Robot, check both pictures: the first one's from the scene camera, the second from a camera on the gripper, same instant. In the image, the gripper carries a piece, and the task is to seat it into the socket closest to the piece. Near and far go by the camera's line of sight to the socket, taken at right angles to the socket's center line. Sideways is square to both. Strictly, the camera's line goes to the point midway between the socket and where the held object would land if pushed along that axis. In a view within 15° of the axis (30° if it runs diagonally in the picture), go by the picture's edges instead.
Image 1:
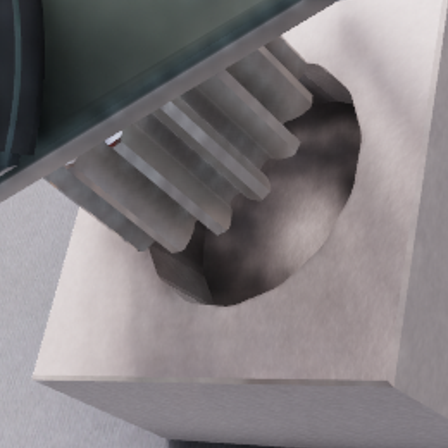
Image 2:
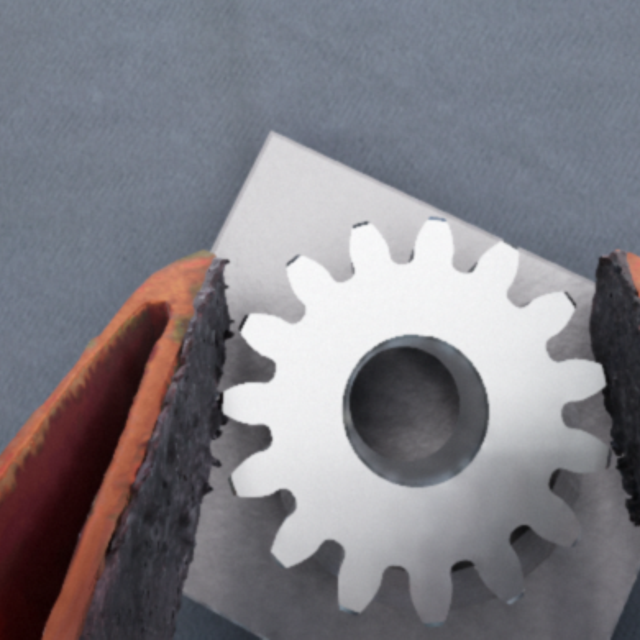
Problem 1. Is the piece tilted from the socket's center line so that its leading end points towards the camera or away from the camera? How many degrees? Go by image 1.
Towards, 3 deg
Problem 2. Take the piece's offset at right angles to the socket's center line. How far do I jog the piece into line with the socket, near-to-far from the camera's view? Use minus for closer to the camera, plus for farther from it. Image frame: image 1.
-7 mm
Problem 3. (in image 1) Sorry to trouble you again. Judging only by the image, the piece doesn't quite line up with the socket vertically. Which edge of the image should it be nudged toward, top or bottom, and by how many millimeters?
Bottom, 1 mm
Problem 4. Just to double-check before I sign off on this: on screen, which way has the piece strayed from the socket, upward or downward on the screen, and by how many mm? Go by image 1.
Upward, 1 mm
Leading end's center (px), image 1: (205, 142)
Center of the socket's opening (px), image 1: (246, 178)
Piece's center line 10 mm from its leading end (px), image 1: (167, 108)
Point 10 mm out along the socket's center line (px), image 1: (207, 151)
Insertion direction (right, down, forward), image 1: [0.68, 0.46, 0.58]
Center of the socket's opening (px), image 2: (426, 447)
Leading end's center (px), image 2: (404, 402)
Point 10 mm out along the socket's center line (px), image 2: (427, 461)
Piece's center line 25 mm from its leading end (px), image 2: (415, 409)
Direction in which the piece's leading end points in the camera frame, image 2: [0.01, 0.25, 0.97]
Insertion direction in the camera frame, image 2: [0.07, 0.15, 0.99]
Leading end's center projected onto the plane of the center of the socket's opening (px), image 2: (404, 397)
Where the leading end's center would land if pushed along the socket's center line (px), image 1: (225, 156)
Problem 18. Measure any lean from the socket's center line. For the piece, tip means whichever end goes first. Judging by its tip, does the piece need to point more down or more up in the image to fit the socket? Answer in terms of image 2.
up
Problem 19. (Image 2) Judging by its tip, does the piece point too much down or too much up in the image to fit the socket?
down
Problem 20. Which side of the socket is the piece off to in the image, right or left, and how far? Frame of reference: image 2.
Left, 3 mm
